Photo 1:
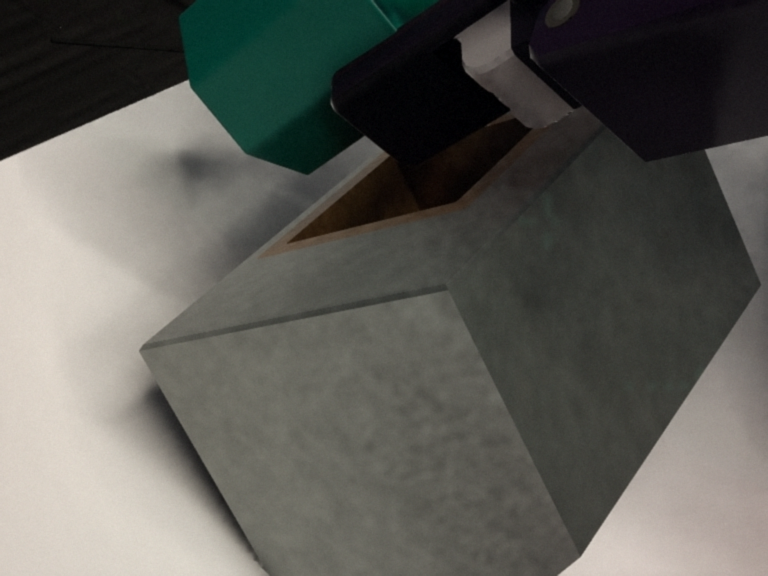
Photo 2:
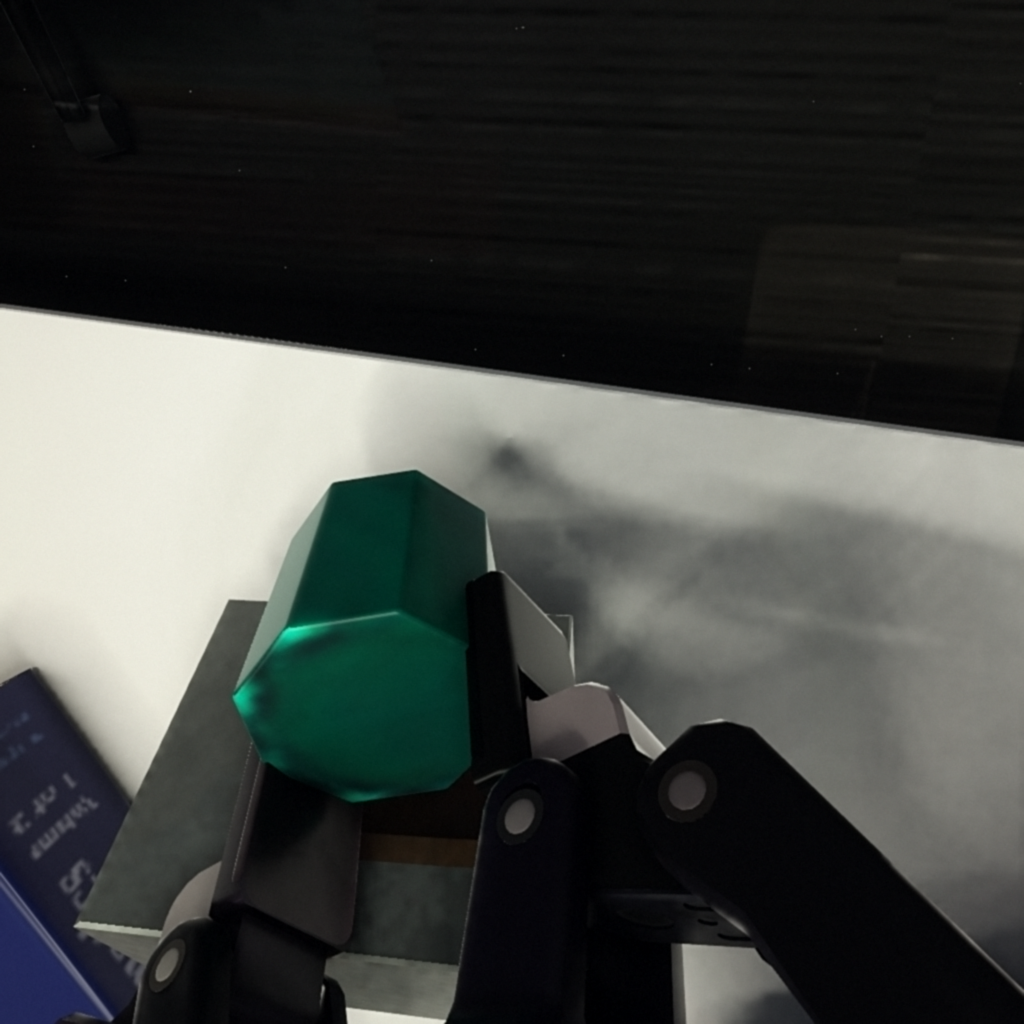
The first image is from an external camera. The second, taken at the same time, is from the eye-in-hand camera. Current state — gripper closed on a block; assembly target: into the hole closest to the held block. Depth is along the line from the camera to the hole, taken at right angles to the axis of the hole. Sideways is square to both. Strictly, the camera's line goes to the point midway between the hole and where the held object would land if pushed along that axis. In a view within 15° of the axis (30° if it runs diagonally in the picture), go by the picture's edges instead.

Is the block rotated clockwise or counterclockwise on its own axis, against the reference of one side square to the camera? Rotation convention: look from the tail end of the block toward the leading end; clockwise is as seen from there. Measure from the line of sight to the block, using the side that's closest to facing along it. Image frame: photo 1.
Clockwise
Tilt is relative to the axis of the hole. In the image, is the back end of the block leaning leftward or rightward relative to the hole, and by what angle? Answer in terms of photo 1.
Leftward, 12°
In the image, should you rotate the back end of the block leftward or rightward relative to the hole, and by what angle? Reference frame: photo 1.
Rightward, 12°
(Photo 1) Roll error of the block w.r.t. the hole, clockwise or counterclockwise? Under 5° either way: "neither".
Counterclockwise
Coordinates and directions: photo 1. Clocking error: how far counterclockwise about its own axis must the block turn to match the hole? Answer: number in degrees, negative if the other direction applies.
-11
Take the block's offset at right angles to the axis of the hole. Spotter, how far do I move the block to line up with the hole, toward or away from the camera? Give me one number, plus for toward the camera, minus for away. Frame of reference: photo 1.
-1 mm
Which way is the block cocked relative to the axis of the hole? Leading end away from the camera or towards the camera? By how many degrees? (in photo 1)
Towards, 4°
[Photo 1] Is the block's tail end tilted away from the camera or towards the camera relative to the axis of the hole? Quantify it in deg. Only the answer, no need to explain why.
Away, 4°
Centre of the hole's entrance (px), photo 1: (420, 175)
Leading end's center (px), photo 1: (396, 107)
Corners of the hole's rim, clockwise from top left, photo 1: (283, 245), (392, 153), (558, 105), (456, 201)
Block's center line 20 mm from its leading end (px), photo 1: (327, 20)
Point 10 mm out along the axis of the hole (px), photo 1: (397, 128)
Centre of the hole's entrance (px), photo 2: (423, 728)
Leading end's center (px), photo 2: (408, 702)
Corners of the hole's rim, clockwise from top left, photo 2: (356, 635), (532, 644), (508, 846), (297, 826)
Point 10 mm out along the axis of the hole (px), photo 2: (414, 703)
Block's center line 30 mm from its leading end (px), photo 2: (368, 576)
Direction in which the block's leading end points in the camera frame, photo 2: [0.13, 0.83, 0.55]
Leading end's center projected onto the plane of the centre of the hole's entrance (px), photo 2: (421, 737)
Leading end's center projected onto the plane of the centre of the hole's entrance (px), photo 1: (428, 173)
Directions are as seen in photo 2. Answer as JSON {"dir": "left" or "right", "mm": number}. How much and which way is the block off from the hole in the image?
{"dir": "left", "mm": 1}
